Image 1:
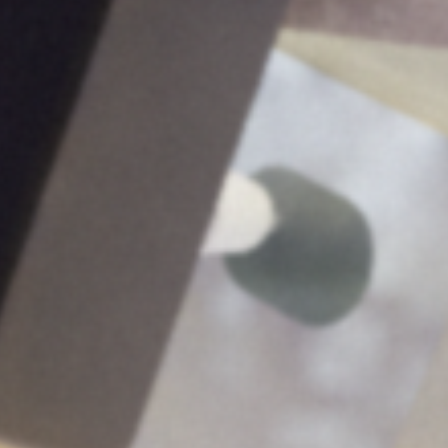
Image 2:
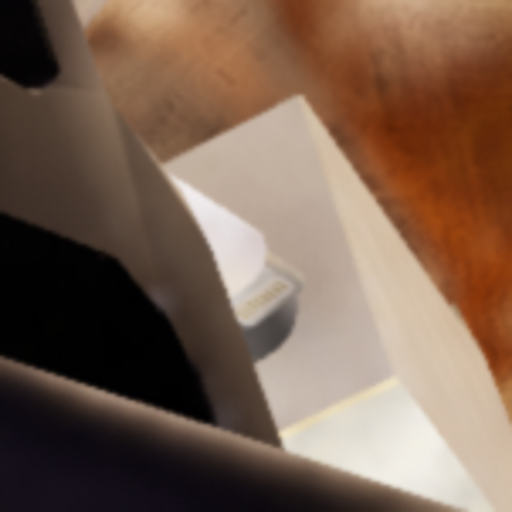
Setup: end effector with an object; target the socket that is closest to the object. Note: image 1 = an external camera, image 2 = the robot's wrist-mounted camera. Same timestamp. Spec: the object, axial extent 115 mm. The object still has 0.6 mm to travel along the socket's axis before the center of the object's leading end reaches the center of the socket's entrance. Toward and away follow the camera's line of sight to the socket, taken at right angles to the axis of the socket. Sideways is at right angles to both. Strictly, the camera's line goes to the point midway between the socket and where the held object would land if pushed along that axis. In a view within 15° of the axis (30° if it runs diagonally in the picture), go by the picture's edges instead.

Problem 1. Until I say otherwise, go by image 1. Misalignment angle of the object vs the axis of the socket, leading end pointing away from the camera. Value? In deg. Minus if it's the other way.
15
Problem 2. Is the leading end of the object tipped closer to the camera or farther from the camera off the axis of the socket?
farther
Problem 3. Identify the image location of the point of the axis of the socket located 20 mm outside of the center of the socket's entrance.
(140, 247)
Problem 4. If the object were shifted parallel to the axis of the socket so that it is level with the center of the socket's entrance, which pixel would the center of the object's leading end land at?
(246, 205)
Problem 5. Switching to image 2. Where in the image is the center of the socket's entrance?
(225, 326)
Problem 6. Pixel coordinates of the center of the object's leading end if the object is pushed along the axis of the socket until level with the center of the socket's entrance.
(281, 308)
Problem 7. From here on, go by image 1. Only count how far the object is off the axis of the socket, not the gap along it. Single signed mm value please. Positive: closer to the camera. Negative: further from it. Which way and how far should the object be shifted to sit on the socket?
4.1
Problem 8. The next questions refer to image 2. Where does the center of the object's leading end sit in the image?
(277, 303)
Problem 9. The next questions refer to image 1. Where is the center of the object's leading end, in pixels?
(242, 205)
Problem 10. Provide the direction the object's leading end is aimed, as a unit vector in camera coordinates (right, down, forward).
[0.34, 0.06, 0.94]
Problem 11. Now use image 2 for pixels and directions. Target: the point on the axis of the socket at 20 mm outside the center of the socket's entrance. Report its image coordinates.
(105, 172)
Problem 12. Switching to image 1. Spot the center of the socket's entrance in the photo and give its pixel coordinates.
(295, 246)
